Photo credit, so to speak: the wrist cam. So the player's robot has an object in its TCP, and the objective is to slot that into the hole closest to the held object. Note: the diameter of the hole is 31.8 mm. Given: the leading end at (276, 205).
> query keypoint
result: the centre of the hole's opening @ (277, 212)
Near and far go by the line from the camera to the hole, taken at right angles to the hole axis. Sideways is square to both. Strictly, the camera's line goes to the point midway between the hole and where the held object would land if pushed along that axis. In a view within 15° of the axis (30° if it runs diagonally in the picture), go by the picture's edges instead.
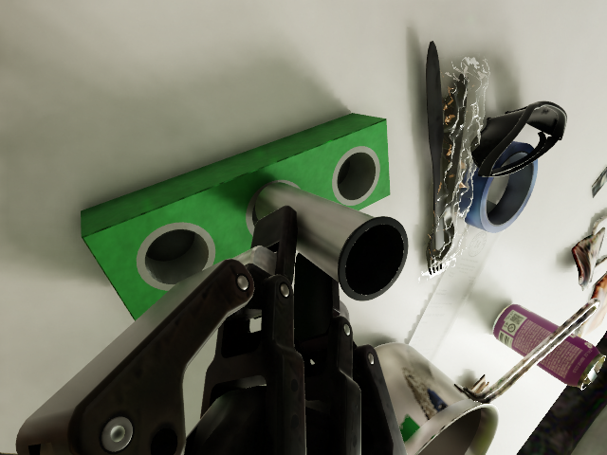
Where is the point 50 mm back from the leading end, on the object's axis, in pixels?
(326, 233)

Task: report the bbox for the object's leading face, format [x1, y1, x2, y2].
[254, 182, 297, 228]

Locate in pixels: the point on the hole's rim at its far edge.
(295, 225)

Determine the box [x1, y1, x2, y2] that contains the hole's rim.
[252, 186, 300, 237]

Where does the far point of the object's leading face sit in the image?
(293, 217)

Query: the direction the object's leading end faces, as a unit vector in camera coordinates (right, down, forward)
[-0.50, -0.30, 0.81]

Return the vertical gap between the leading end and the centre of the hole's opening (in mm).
5.0 mm

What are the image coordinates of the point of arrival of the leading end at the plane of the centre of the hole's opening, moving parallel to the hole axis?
(272, 202)

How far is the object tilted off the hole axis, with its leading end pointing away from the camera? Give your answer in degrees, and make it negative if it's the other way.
4.0

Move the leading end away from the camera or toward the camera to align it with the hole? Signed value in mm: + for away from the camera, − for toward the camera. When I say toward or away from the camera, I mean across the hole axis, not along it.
6.6

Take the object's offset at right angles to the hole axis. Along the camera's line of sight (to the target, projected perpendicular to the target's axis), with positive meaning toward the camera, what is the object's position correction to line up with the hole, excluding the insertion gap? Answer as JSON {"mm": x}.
{"mm": -6.6}

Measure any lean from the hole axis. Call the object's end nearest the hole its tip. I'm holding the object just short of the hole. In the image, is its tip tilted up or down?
Down

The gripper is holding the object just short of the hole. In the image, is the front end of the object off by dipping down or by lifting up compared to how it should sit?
down
